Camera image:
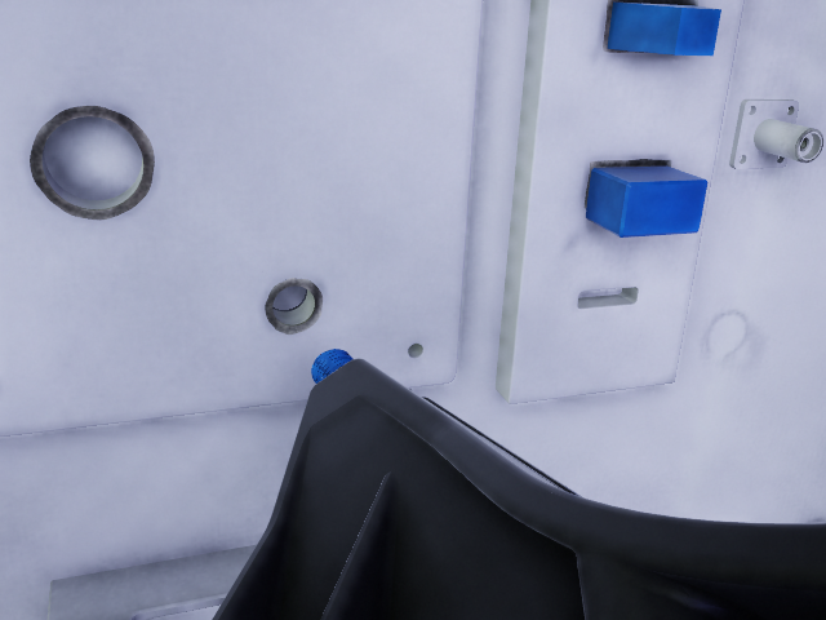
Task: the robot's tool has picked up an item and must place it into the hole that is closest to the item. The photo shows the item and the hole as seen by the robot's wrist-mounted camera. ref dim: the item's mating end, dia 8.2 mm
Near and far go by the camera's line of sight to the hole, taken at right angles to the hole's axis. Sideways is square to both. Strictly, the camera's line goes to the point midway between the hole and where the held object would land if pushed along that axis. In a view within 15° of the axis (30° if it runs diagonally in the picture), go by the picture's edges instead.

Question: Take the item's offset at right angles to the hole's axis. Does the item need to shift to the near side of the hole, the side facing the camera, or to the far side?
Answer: near
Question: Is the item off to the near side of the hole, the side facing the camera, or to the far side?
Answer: far
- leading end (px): (331, 367)
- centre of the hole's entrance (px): (294, 306)
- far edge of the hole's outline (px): (303, 323)
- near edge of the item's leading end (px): (321, 350)
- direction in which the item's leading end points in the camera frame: [-0.40, -0.30, 0.87]
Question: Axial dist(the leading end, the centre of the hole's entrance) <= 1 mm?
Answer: no
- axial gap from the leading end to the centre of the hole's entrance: 0.029 m
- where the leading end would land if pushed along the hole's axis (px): (299, 311)
